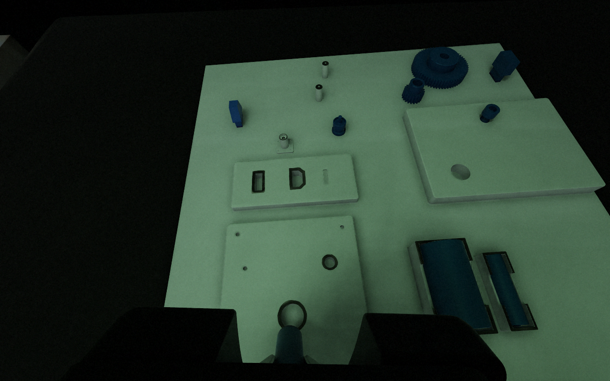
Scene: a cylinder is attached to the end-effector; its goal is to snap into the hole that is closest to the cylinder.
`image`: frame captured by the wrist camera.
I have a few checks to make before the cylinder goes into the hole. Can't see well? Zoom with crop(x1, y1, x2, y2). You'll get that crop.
crop(220, 251, 350, 381)
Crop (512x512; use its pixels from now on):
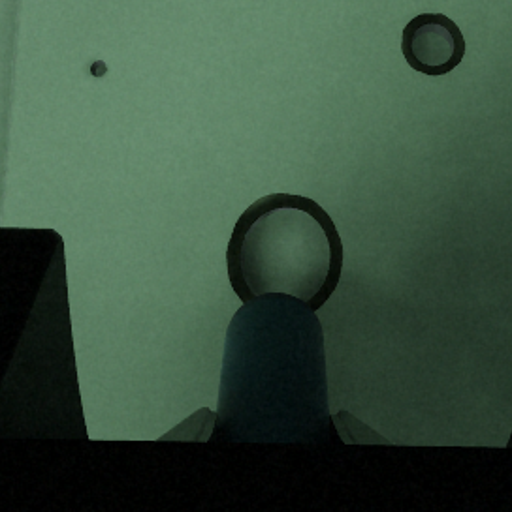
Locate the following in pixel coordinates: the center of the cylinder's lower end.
[274, 342]
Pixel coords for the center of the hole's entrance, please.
[284, 256]
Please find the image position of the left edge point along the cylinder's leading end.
[224, 344]
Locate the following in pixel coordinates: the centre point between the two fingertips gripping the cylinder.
[266, 439]
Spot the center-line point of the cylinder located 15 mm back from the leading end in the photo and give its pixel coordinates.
[273, 392]
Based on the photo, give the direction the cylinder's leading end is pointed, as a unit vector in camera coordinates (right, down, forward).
[-0.05, 0.07, 1.00]
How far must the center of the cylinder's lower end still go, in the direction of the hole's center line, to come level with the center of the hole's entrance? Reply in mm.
Unclear from nearly end-on: about 12 to 35 mm. A look from the side would settle it.
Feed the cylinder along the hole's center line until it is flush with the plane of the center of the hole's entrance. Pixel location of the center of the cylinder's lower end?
[286, 334]
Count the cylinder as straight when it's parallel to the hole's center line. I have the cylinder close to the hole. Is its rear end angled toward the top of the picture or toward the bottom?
Bottom
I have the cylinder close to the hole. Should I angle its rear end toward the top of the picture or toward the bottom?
Top
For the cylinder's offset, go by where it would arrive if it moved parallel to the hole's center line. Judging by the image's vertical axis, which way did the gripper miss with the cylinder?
Down
